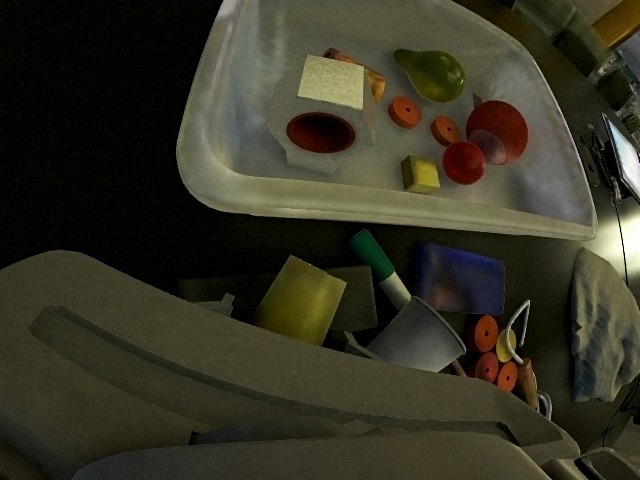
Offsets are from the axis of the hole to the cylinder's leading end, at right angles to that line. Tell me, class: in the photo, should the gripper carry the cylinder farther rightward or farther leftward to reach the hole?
It should carry it farther leftward.
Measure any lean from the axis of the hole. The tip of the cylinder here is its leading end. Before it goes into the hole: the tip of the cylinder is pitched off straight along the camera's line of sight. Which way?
Toward the lens
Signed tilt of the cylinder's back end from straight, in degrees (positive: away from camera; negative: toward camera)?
+11°
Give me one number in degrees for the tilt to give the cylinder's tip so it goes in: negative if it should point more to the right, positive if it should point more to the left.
+20°
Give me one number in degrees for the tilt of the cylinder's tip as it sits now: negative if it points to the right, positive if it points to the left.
-20°
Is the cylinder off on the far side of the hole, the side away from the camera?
No
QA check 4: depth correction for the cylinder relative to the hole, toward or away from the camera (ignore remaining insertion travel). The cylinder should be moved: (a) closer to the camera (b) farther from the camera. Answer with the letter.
b
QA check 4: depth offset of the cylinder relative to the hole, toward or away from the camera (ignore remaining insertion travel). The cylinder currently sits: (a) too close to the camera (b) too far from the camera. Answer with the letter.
a
